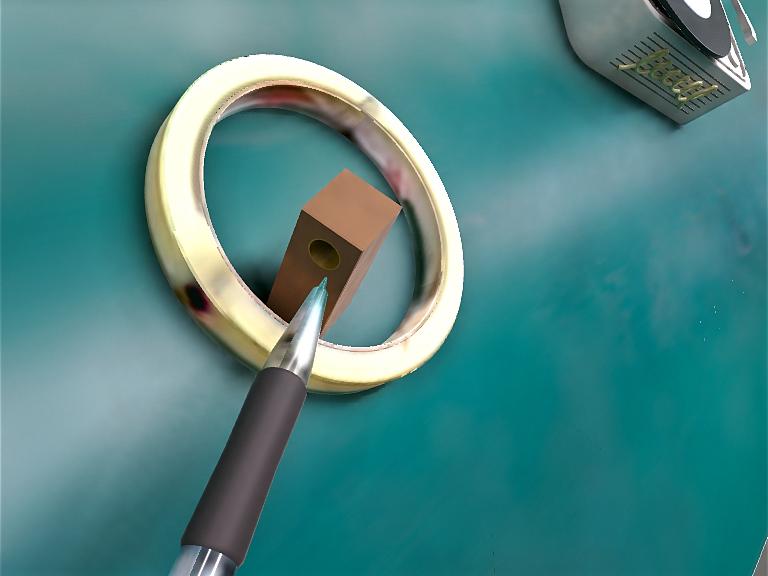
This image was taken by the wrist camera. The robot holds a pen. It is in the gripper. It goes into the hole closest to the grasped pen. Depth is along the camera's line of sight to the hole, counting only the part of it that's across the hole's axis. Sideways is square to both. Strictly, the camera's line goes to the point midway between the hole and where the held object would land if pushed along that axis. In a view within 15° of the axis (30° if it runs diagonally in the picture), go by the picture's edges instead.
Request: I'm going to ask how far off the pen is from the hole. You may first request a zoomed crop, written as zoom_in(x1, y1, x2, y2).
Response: zoom_in(240, 190, 430, 380)
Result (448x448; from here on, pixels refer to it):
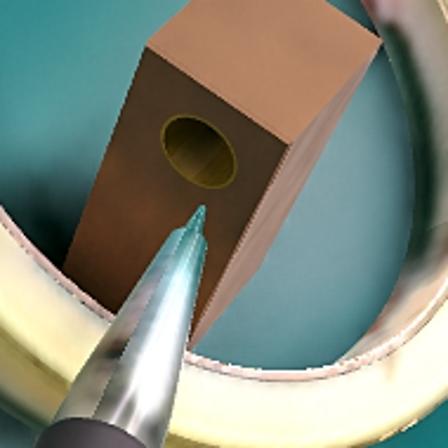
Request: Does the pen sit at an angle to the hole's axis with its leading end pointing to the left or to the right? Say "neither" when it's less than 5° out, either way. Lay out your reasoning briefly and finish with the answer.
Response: Leading end at (202, 207)
20 mm back along its center line: (127, 389)
If it were straight, that would be at (67, 356)
The difference has a component of 66.0 px to the right
At about 13.0 px/mm, that's 66.0 / 13.0 = 5.1 mm
Its rear end leans asin(5.1 / 20) = 15° that way, so its leading end points to the left
=> left
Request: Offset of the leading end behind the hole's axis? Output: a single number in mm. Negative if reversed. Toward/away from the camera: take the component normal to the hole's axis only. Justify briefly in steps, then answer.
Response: Leading end at (202, 207), hole at (198, 152)
Gap along the axis ≈ 7.4 mm
Pushed straight in, it lands at (245, 160)
Its miss has a component of 25.6 px toward the viewer
Scale that way ≈ 7.37 px/mm
Offset = 25.6 / 7.37 = 3.5 mm
=> -3.5
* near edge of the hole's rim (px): (217, 131)
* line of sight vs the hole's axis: 49°
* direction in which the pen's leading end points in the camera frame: [0.23, -0.71, 0.67]
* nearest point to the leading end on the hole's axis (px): (154, 198)
